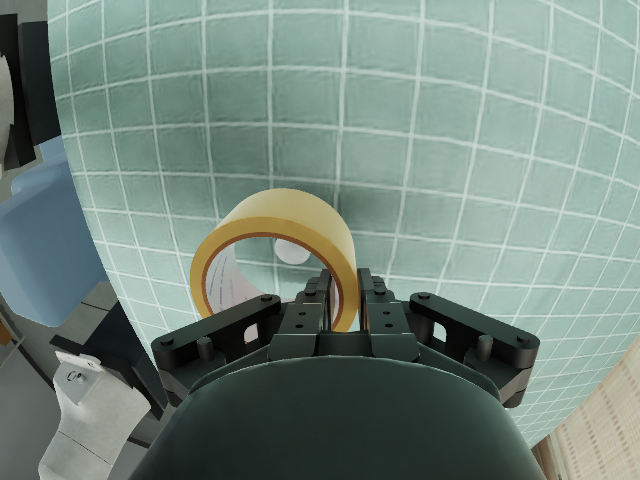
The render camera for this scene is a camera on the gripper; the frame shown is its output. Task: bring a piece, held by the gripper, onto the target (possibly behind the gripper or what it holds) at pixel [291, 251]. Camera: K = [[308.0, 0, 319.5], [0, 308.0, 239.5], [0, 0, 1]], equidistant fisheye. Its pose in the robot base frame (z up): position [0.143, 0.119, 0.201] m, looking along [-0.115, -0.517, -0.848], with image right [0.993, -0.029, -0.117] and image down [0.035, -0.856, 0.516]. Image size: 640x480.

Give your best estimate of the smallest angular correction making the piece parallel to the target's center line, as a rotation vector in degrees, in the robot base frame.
[7, -4, 0]
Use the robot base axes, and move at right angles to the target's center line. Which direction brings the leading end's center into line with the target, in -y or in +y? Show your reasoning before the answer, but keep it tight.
Move right ≈ 3.4 mm, along [0.93, -0.36, 0.00]
Move away from the camera ≈ 12.2 mm, along [-0.36, -0.93, 0.00]
y: 3.4 × -0.36 + 12.2 × -0.93 = -12.6 mm
Answer: -y
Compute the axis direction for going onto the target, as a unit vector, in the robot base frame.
[0.00, 0.00, -1.00]
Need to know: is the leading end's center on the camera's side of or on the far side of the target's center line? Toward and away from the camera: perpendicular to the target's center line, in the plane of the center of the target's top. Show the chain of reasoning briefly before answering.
Leading end at (285, 254), target at (291, 251)
Gap along the axis ≈ 24.0 mm
Pushed straight on, it lands at (292, 237)
Its miss has a component of 13.2 px towards the camera
Scale that way ≈ 1.08 px/mm
Offset = 13.2 / 1.08 = 12.2 mm
Answer: camera's side
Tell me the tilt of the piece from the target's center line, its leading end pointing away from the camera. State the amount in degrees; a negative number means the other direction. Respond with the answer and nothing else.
+8
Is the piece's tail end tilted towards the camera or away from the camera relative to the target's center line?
towards
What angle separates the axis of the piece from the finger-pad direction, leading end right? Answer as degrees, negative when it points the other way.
-1
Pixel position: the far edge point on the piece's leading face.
(267, 305)
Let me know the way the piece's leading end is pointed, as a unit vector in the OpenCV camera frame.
[0.06, -0.40, 0.91]
